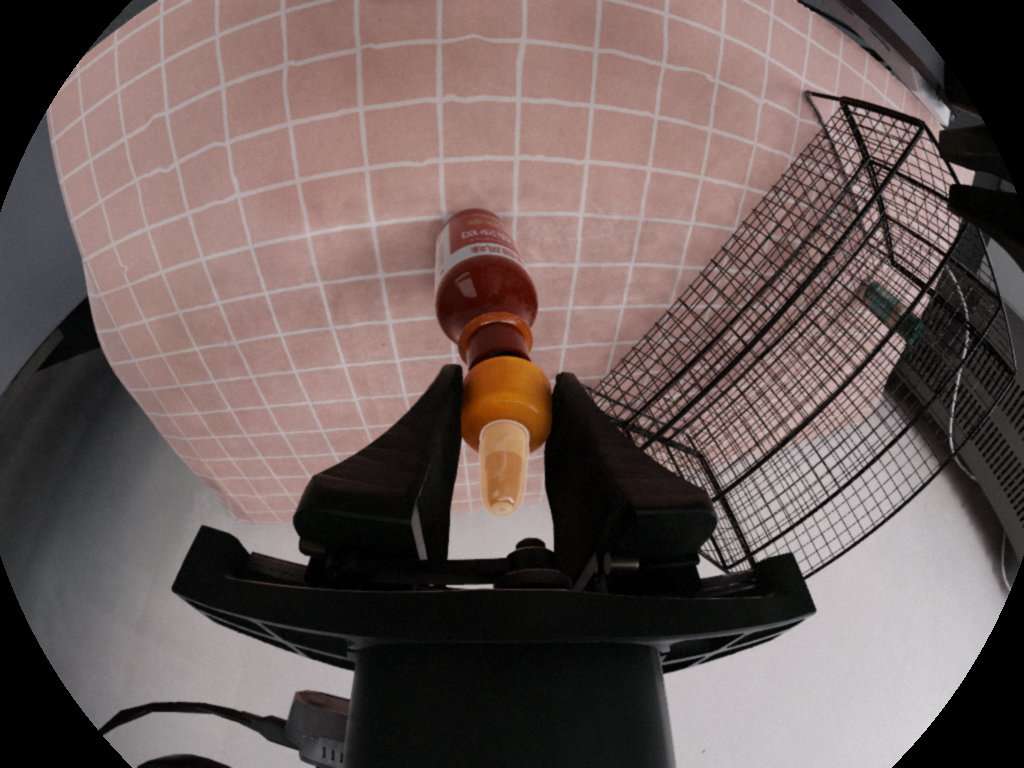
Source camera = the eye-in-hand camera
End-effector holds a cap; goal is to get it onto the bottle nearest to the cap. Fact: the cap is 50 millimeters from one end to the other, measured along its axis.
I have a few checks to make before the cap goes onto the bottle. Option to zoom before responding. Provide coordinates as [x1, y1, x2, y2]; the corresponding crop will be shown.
[370, 290, 650, 570]
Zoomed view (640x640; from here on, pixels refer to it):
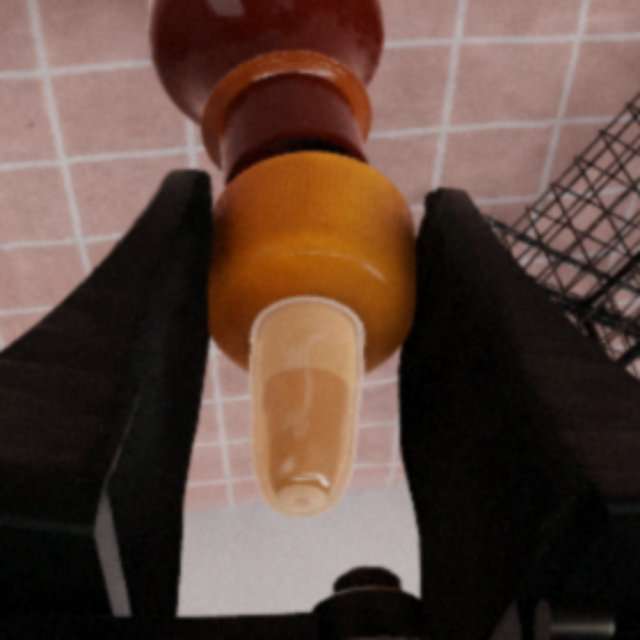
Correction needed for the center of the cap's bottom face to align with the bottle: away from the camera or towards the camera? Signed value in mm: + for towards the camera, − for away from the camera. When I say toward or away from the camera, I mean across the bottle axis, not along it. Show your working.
Leading end at (311, 234), bottle at (299, 189)
Gap along the axis ≈ 11.2 mm
Pushed straight on, it lands at (301, 188)
Its miss has a component of 0.8 px towards the camera
Scale that way ≈ 4.51 px/mm
Offset = 0.8 / 4.51 = 0.2 mm
Answer: -0.2
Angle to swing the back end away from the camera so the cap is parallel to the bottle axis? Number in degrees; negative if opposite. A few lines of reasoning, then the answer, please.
If it were straight, the cap would be seen about 45° from end-on
It's seen about 40° from end-on
Its back end leans 45 - 40 = 5° towards the camera, so its leading end points away from the camera
Answer: 5
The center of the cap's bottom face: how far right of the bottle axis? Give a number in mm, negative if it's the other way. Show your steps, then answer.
Leading end at (311, 234), bottle at (299, 189)
Gap along the axis ≈ 11.2 mm
Pushed straight on, it lands at (301, 188)
Its miss has a component of 2.7 px right
Scale that way ≈ 6.02 px/mm
Offset = 2.7 / 6.02 = 0.4 mm
Answer: 0.4
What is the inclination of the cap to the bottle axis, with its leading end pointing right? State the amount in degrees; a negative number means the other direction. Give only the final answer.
8
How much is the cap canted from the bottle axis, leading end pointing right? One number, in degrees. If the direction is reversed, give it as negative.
8
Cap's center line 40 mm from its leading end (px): (310, 443)
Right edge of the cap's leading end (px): (413, 222)
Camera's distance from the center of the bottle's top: 14.2 cm
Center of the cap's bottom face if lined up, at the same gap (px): (309, 236)
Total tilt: 10°
